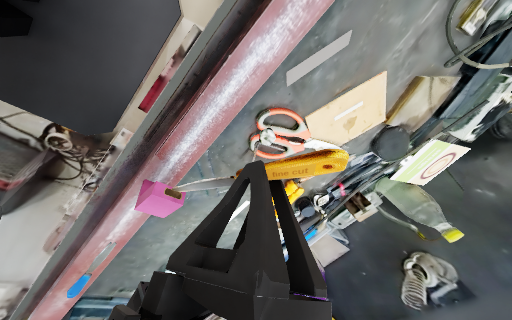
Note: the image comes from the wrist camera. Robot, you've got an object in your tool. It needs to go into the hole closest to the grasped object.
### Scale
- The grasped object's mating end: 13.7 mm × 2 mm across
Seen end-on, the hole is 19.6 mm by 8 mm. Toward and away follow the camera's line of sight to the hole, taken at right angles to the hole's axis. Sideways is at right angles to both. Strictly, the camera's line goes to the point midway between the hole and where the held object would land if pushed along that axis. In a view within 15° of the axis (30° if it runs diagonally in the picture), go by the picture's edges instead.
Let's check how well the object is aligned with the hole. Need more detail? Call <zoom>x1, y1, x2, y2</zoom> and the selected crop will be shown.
<zoom>130, 140, 230, 240</zoom>
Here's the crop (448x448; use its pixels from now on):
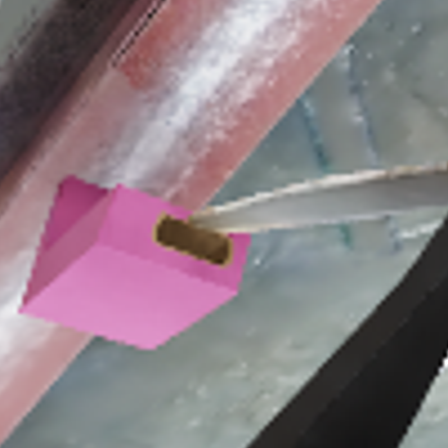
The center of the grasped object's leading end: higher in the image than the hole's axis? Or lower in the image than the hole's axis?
Higher
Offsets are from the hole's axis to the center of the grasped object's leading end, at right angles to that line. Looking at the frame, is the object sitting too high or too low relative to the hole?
Too high
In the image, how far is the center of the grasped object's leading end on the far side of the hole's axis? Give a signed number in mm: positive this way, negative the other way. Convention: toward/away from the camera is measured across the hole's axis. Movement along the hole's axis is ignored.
1.8
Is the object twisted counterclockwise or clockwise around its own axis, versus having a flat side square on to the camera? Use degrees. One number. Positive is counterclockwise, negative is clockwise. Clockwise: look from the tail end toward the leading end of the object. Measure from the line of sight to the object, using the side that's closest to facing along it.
-33
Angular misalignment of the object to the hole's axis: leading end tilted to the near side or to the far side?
Far side
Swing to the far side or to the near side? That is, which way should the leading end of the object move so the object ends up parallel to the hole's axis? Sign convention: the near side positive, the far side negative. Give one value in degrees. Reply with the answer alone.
10
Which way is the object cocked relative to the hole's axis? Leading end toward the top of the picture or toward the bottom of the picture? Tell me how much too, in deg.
Up, 14 degrees
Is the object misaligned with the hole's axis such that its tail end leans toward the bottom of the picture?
Yes
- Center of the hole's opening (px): x=194, y=241
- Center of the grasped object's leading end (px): x=196, y=224
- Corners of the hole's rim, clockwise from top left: x=162, y=214, x=232, y=240, x=225, y=267, x=153, y=241
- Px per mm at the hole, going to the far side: 3.5
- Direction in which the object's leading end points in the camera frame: [-0.77, 0.18, 0.61]
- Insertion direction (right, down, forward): [-0.72, 0.47, 0.52]
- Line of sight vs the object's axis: 27 degrees
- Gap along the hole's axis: 2.6 mm
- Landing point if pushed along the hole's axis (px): x=191, y=228
